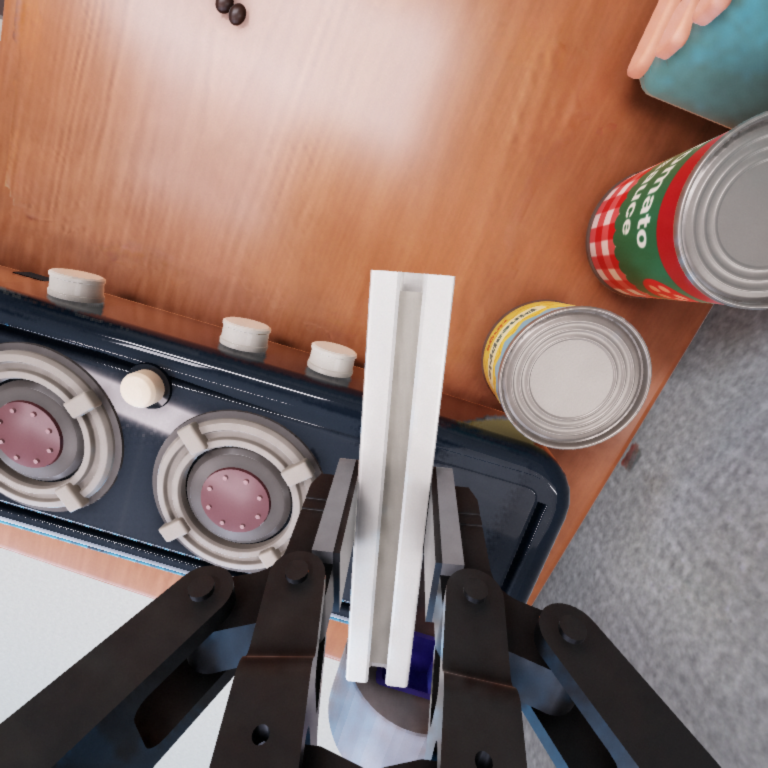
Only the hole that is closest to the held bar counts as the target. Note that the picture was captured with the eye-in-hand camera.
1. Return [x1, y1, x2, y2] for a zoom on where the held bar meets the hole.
[210, 408, 570, 768]
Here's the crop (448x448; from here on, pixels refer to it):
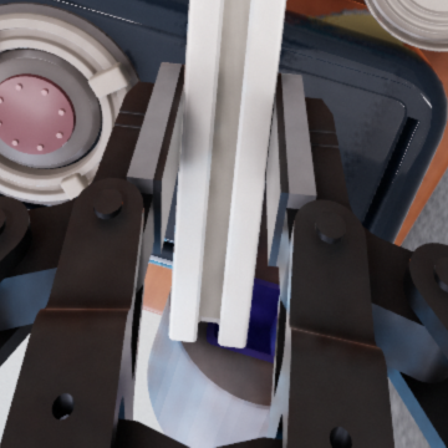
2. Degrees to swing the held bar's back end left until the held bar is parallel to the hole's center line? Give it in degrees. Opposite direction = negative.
-11
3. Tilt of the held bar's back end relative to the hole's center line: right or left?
left
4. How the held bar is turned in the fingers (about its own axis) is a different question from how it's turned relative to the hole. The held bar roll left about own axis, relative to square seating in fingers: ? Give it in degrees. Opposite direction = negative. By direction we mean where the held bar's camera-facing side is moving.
0
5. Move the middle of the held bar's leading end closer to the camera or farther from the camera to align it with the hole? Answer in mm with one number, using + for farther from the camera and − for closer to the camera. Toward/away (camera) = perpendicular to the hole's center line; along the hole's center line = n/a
+10.1
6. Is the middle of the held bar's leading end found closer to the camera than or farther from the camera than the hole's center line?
closer
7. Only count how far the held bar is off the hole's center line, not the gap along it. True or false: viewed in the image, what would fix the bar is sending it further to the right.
True
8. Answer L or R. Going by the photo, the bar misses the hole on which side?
L
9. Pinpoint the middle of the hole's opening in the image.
[252, 313]
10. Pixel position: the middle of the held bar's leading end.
[210, 308]
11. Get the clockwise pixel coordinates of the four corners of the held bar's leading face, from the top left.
[178, 273], [246, 281], [246, 348], [167, 339]
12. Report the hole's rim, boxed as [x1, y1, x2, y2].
[213, 272, 289, 360]
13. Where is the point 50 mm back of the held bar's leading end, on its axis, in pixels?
[223, 159]
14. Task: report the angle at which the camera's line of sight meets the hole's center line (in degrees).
44°
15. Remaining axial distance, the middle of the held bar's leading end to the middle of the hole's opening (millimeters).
4.8 mm
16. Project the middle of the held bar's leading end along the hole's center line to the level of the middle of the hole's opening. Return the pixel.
[205, 320]
